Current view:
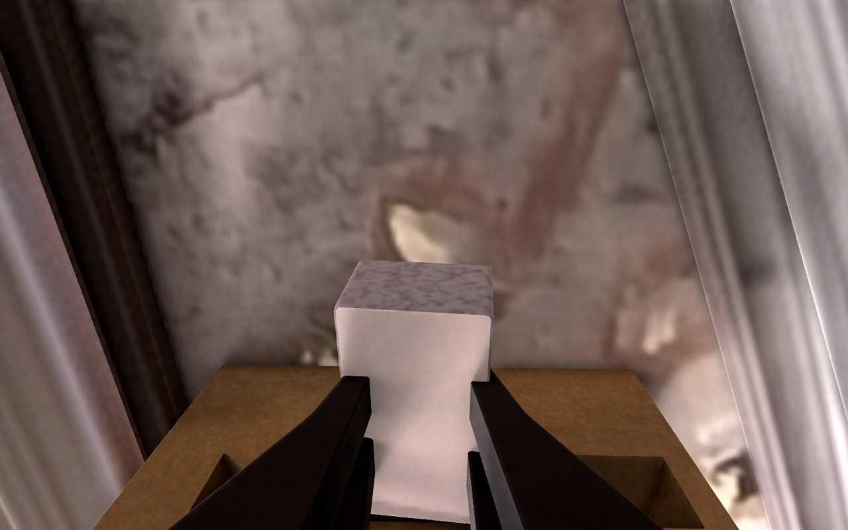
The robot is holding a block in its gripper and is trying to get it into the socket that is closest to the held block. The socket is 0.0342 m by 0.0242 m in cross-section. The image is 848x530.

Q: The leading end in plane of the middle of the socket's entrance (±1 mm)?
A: no
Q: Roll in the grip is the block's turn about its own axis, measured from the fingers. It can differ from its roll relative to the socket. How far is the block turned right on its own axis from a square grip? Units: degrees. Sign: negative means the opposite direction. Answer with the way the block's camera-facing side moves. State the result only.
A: -6.3
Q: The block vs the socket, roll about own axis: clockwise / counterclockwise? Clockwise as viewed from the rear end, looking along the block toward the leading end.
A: clockwise
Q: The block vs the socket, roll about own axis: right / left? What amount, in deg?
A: 4.5° left
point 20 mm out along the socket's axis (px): (419, 423)
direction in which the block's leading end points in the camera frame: [0.00, 0.90, 0.44]
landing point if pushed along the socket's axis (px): (421, 500)
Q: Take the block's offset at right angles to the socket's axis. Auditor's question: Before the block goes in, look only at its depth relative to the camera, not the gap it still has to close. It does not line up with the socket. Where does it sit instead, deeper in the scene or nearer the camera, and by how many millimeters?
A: Nearer the camera, 5.4 mm
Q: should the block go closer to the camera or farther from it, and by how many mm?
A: farther from the camera, 5.4 mm
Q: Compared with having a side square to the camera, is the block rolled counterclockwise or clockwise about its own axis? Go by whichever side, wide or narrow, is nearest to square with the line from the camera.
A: clockwise
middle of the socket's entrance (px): (420, 484)
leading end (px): (420, 483)
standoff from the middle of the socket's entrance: 5.5 mm
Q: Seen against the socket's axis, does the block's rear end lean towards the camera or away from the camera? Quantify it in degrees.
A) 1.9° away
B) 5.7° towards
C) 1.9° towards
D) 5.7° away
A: B
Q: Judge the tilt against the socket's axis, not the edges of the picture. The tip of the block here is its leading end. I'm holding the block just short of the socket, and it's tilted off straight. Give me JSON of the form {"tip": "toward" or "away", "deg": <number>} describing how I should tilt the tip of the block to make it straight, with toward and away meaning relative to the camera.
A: {"tip": "toward", "deg": 5.7}
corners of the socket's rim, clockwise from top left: (363, 451), (480, 453), (487, 523), (348, 520)
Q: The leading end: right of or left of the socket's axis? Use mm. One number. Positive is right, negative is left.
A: +0.2
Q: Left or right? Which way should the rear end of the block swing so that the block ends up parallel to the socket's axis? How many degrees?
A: 0.2° left
